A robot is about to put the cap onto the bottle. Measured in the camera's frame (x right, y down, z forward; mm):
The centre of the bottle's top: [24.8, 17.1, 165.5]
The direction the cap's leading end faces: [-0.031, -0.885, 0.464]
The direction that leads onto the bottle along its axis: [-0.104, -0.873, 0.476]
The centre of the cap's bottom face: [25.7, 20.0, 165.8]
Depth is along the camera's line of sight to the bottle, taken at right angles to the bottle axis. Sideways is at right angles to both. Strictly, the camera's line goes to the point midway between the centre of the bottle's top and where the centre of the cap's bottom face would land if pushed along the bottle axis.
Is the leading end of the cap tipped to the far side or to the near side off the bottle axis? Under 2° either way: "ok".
ok
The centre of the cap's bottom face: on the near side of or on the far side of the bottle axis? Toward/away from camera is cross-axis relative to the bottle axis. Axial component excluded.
Far side
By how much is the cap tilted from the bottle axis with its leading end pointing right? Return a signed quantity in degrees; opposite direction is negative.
4
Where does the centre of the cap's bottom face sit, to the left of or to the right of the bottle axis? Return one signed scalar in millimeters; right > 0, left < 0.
0
